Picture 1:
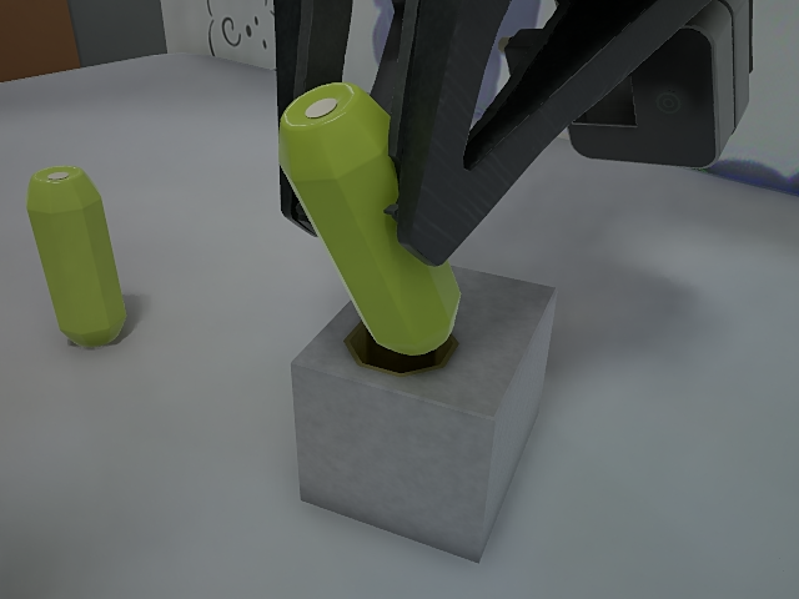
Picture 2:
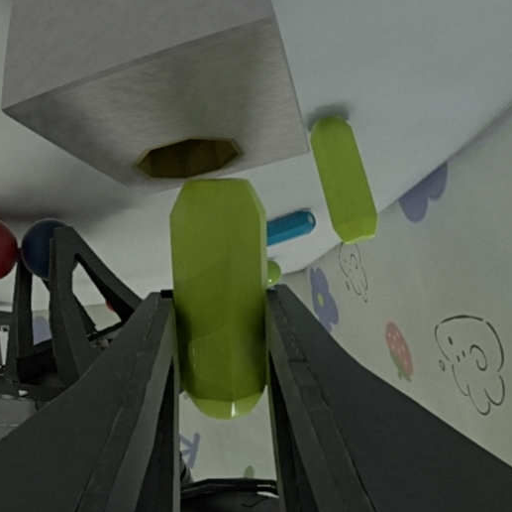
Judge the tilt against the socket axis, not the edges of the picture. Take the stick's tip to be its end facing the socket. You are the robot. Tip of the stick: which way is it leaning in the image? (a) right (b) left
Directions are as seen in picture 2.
a
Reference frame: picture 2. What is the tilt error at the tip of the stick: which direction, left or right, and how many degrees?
Right, 8°
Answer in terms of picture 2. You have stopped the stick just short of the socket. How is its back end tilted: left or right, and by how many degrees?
Left, 8°
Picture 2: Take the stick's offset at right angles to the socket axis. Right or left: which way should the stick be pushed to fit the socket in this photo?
It should be pushed to the left.
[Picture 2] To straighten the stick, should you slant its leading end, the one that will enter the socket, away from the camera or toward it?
away
